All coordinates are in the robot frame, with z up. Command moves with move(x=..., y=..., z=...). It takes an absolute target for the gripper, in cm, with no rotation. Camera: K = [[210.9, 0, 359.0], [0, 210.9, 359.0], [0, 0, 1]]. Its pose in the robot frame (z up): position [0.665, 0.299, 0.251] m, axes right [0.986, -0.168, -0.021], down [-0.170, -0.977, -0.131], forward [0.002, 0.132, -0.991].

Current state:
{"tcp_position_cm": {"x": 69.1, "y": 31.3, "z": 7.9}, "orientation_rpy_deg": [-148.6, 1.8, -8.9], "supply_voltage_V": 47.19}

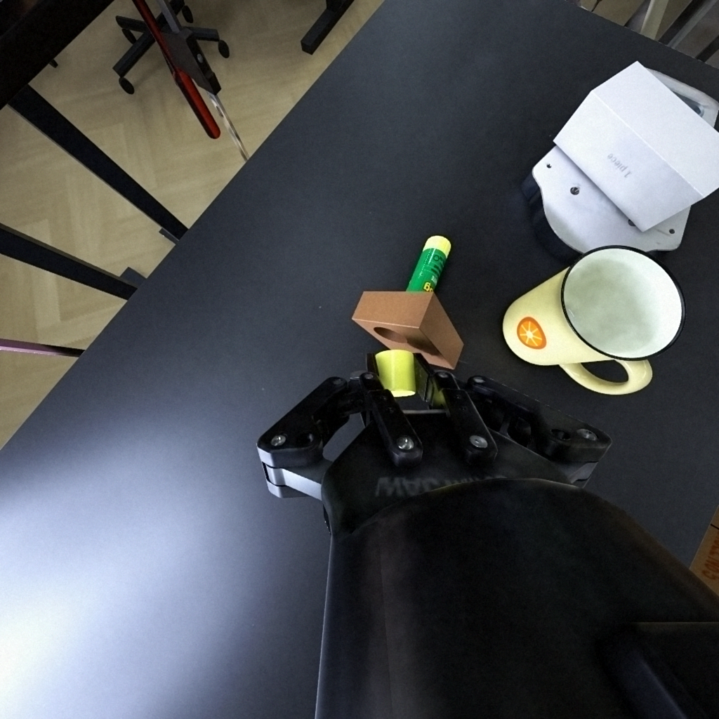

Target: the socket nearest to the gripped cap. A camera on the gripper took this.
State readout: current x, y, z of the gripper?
{"x": 69.1, "y": 31.3, "z": 7.9}
